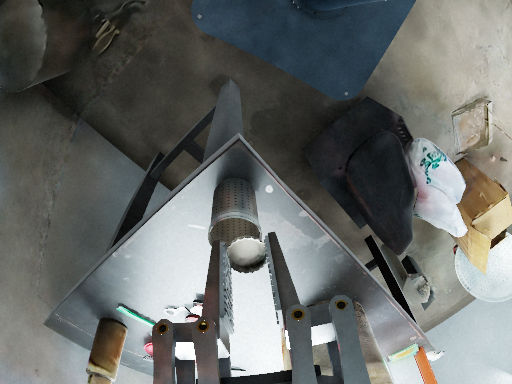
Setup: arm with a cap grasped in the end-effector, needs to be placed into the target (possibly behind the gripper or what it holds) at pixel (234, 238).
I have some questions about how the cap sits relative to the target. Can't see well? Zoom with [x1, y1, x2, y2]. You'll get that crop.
[190, 170, 310, 290]
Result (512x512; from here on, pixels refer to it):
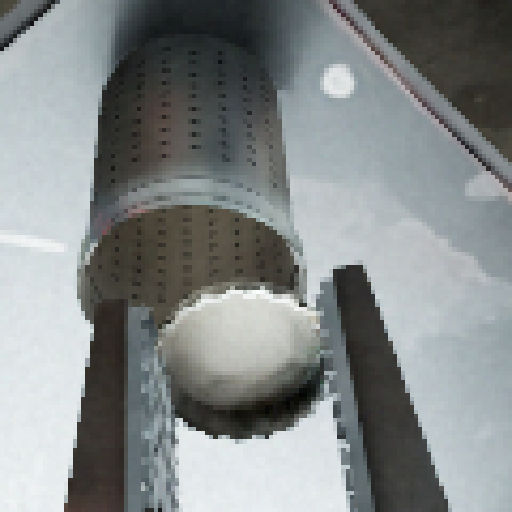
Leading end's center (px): (242, 344)
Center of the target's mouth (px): (191, 291)
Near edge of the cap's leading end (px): (240, 275)
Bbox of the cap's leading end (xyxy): [159, 276, 325, 407]
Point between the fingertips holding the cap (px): (242, 352)
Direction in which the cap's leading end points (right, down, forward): [-0.07, -0.42, 0.90]
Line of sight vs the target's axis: 43°
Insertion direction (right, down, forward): [-0.07, -0.55, 0.83]
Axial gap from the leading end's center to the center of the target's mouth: 14.5 mm
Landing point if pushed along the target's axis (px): (238, 280)
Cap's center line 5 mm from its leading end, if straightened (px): (244, 368)
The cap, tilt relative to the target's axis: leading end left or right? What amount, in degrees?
0°
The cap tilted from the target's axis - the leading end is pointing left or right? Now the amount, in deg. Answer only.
0°
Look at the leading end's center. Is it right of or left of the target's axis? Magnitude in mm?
7.6 mm right
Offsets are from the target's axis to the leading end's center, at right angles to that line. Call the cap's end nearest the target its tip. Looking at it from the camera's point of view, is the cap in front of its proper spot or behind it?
front
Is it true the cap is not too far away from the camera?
Yes
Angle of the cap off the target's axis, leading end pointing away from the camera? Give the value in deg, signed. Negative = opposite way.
8
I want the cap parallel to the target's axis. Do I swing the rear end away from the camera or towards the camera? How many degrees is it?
8° away
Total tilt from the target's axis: 8°
